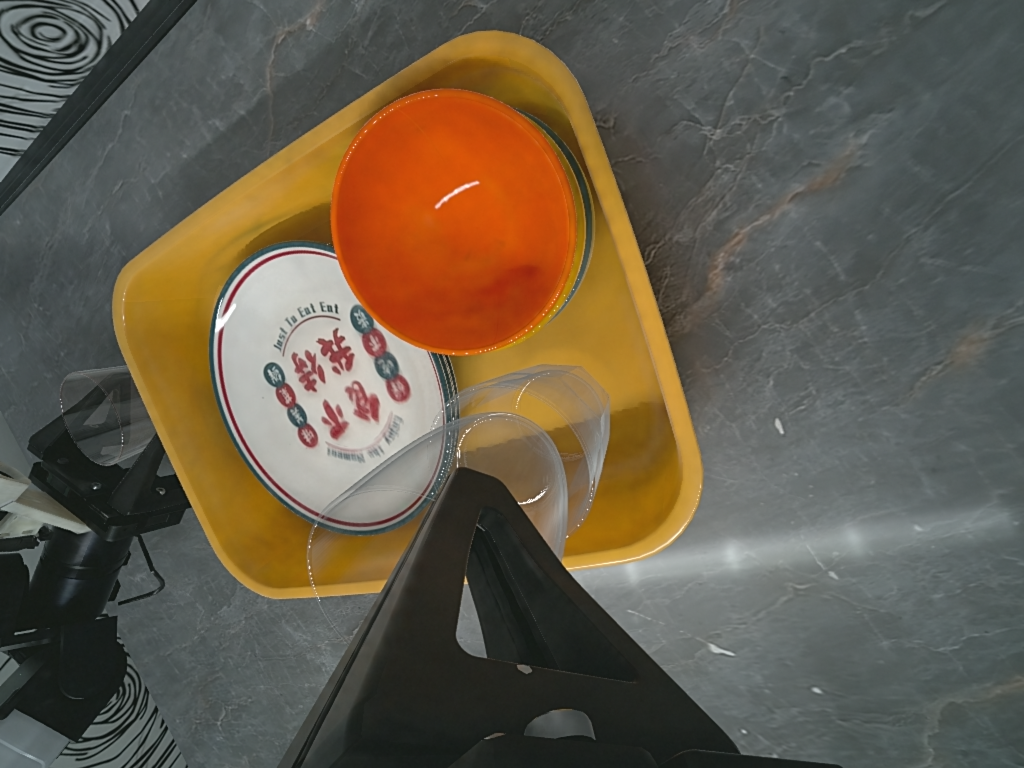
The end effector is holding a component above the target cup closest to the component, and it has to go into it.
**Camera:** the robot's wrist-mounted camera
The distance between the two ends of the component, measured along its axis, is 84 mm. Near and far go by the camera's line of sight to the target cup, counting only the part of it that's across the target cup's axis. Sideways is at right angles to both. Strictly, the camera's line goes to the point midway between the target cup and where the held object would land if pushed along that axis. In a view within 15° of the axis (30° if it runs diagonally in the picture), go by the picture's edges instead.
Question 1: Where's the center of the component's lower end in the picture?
(508, 461)
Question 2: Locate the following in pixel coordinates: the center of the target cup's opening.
(505, 470)
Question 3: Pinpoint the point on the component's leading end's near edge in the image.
(542, 427)
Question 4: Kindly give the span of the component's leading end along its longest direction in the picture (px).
110 px
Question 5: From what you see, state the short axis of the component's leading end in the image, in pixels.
91 px
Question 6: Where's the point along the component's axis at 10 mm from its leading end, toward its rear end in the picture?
(500, 473)
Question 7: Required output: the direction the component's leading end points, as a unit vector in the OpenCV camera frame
[0.31, -0.34, 0.89]
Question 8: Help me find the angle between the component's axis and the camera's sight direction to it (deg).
34.2 degrees
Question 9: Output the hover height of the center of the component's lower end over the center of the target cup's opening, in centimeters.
1.1 cm
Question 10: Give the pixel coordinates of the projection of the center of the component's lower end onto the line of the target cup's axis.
(495, 480)
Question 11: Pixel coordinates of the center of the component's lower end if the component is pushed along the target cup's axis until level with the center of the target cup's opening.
(517, 452)
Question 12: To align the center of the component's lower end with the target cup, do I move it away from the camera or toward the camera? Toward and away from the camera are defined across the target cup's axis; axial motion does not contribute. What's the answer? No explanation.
Away
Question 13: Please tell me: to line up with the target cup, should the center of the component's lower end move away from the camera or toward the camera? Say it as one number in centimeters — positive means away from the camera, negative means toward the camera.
+1.2
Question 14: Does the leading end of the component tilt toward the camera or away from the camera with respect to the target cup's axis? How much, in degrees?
Toward, 0.2 degrees
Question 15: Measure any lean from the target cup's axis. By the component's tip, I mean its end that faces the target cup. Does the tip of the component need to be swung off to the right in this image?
Yes.
